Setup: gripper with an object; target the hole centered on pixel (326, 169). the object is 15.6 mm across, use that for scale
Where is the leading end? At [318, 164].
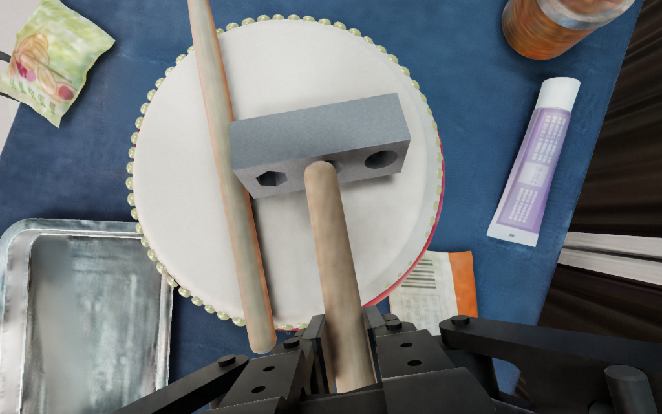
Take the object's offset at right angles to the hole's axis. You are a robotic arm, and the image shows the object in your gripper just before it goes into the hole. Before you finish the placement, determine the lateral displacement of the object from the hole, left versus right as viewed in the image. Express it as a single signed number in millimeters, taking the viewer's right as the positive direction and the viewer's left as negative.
-4 mm

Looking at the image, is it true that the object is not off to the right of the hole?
Yes

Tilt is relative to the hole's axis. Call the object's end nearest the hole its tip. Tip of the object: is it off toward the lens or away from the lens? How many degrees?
Toward the lens, 6°

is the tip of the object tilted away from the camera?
no

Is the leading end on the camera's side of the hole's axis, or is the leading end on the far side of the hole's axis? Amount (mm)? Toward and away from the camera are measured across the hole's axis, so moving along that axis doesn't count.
Camera's side, 12 mm

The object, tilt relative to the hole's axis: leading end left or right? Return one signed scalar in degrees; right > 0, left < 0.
0
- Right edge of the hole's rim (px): [343, 166]
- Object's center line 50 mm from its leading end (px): [336, 268]
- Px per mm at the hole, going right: 1.9
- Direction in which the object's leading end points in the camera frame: [-0.17, -0.94, 0.29]
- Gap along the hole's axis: 3 mm
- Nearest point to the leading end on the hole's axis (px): [327, 174]
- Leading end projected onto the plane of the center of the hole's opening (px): [317, 159]
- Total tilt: 6 degrees
